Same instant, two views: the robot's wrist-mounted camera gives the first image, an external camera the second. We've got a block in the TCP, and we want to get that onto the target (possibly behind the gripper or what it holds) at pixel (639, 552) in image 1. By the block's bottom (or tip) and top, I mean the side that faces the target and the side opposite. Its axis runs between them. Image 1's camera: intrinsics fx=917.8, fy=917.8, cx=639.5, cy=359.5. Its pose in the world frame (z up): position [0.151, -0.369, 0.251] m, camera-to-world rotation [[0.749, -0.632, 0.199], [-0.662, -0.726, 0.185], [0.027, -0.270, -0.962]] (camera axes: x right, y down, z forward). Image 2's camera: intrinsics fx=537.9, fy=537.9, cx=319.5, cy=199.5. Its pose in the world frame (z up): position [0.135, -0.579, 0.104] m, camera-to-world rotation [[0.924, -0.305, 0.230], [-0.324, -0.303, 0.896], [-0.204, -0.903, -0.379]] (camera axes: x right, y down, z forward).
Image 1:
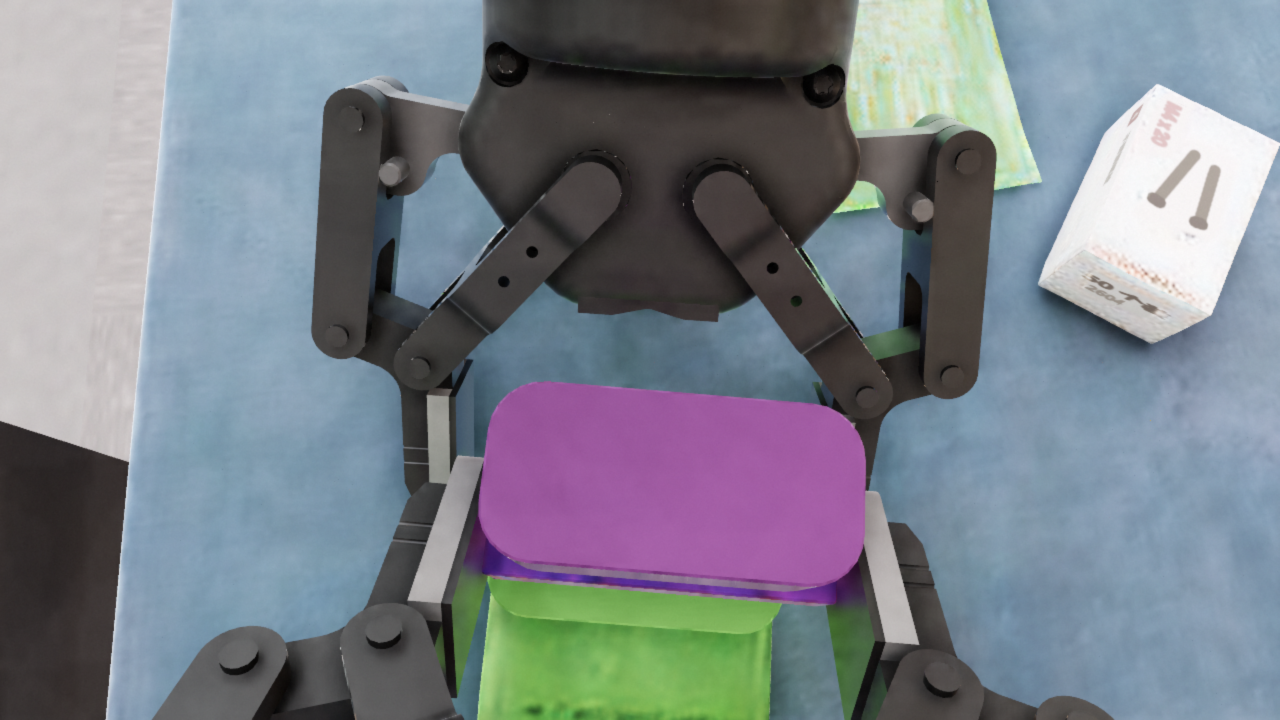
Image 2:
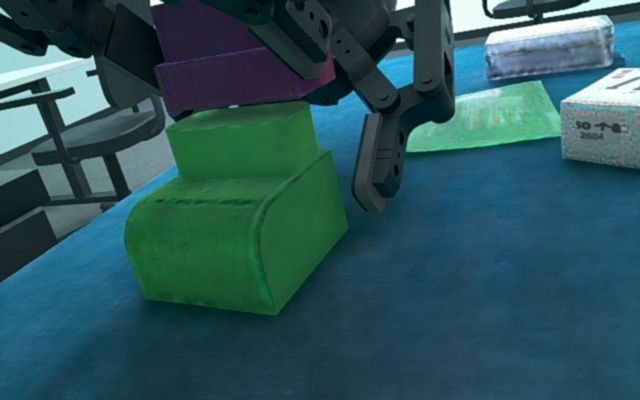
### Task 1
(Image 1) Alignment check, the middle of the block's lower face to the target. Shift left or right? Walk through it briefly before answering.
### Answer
Bottom at (660, 511), target at (639, 552)
Gap along the axis ≈ 5.4 mm
Pushed straight on, it lands at (659, 514)
Its miss has a component of 20.6 px right
Scale that way ≈ 4.84 px/mm
Offset = 20.6 / 4.84 = 4.3 mm
=> Left
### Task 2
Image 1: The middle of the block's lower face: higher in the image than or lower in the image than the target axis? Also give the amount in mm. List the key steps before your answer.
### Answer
Bottom at (660, 511), target at (639, 552)
Gap along the axis ≈ 5.4 mm
Pushed straight on, it lands at (659, 514)
Its miss has a component of 38.3 px up in the image
Scale that way ≈ 4.91 px/mm
Offset = 38.3 / 4.91 = 7.8 mm
=> Higher, 7.8 mm
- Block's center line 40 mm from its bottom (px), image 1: (671, 483)
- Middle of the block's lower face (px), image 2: (250, 96)
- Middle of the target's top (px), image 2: (235, 115)
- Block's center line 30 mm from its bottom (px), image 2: (230, 20)
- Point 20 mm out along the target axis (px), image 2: (221, 66)
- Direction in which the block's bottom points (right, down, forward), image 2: [0.21, 0.90, 0.38]
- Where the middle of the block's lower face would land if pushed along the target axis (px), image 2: (253, 109)
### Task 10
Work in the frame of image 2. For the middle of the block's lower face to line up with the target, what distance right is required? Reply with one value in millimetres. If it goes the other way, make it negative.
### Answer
-7.8
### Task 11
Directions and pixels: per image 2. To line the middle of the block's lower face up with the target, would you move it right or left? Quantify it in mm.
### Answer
Left, 7.8 mm
